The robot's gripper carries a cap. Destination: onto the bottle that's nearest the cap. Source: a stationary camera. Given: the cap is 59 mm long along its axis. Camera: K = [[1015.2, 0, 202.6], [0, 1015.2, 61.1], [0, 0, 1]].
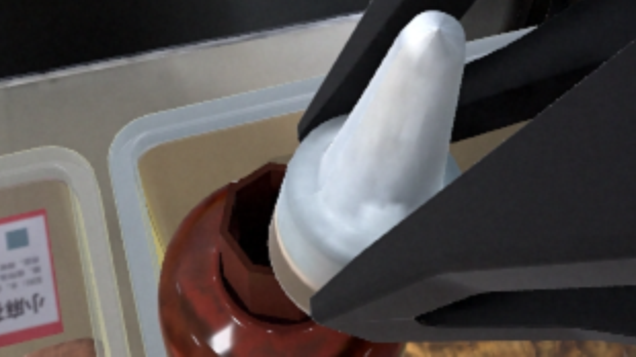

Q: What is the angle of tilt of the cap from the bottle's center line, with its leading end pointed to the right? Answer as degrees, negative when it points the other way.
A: -6
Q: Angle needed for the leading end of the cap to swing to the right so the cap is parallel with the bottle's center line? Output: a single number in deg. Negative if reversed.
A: 6
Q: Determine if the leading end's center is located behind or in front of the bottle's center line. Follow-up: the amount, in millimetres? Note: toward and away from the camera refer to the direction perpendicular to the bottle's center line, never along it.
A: 6.9 mm in front
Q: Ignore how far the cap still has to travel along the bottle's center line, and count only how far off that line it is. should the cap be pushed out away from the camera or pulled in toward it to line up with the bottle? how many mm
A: pushed out away from the camera, 6.9 mm
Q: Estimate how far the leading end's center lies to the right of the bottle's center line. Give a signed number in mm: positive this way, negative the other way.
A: 11.8
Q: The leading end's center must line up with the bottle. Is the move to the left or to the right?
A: left
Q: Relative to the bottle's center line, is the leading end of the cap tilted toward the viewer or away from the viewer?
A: toward
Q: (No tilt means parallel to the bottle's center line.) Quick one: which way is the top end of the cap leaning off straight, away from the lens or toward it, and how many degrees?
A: Away from the lens, 2°
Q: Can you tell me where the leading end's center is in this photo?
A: [353, 249]
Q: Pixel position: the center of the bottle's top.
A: [284, 218]
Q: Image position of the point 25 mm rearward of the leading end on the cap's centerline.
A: [383, 173]
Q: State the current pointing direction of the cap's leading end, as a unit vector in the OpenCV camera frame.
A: [-0.05, 0.58, 0.81]
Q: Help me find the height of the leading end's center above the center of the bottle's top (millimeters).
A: 4.9
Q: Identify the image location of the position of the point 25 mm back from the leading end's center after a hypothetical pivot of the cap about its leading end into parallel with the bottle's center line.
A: [363, 175]
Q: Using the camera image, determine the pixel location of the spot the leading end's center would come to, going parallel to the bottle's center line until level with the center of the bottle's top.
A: [352, 262]
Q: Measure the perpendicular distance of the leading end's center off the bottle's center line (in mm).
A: 13.6
